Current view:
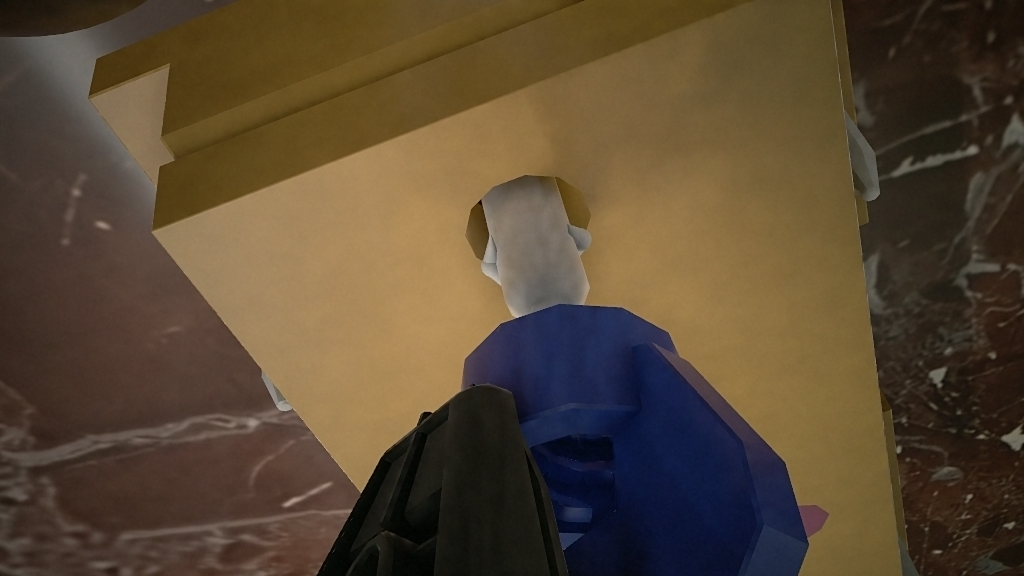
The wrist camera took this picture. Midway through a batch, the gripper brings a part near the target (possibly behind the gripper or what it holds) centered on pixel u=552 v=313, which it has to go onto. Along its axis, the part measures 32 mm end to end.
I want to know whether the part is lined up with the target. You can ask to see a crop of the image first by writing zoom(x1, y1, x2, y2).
zoom(370, 126, 820, 576)
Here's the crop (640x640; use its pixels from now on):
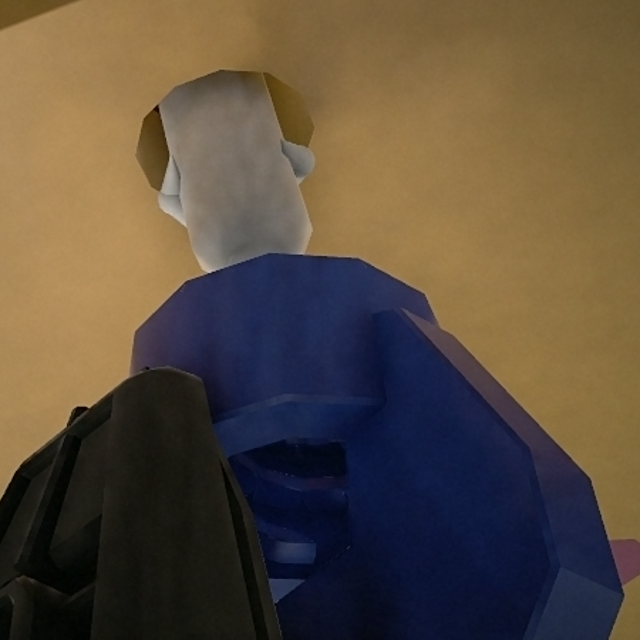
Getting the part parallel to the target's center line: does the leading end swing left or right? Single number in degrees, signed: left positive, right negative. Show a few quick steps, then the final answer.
Leading end at (286,362)
10 mm back along its center line: (300,482)
If it were straight, that would be at (319,481)
The difference has a component of 18.5 px left
At about 16.04 px/mm, that's 18.5 / 16.04 = 1.2 mm
Its tail end leans asin(1.2 / 10) = 7° that way, so its leading end points right
Answer: 7
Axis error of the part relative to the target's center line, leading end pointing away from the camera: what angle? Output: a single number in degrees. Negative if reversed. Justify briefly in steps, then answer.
If it were straight, the part would be seen about 50° from end-on
It's seen about 48° from end-on
Its tail end leans 50 - 48 = 2° toward the camera, so its leading end points away from the camera
Answer: 2
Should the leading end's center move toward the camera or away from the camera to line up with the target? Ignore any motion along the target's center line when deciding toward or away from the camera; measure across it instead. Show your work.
Leading end at (286,362), target at (260,267)
Gap along the axis ≈ 12.1 mm
Pushed straight on, it lands at (252,239)
Its miss has a component of 28.6 px toward the camera
Scale that way ≈ 9.46 px/mm
Offset = 28.6 / 9.46 = 3.0 mm
Answer: away
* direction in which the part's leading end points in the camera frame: [-0.04, -0.68, 0.73]
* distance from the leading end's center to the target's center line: 3.0 mm
